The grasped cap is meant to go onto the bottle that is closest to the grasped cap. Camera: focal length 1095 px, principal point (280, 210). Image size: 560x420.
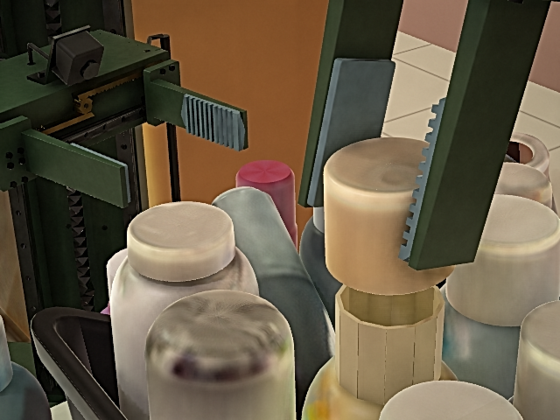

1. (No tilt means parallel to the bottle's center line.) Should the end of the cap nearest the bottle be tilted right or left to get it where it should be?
left
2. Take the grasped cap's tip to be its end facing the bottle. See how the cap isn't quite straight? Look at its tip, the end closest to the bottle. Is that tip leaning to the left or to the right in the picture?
Right
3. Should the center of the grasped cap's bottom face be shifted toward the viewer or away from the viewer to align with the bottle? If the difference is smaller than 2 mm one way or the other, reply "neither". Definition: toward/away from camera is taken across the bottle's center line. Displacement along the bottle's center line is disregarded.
away
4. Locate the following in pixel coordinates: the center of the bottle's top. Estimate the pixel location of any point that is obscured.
(390, 298)
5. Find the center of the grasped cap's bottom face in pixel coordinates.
(390, 259)
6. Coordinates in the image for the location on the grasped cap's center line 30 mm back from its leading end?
(389, 171)
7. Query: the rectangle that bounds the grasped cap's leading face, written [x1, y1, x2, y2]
[325, 225, 456, 296]
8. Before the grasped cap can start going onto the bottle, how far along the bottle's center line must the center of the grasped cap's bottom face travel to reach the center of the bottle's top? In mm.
16 mm
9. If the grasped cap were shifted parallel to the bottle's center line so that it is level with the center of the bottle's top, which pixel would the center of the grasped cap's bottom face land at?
(389, 304)
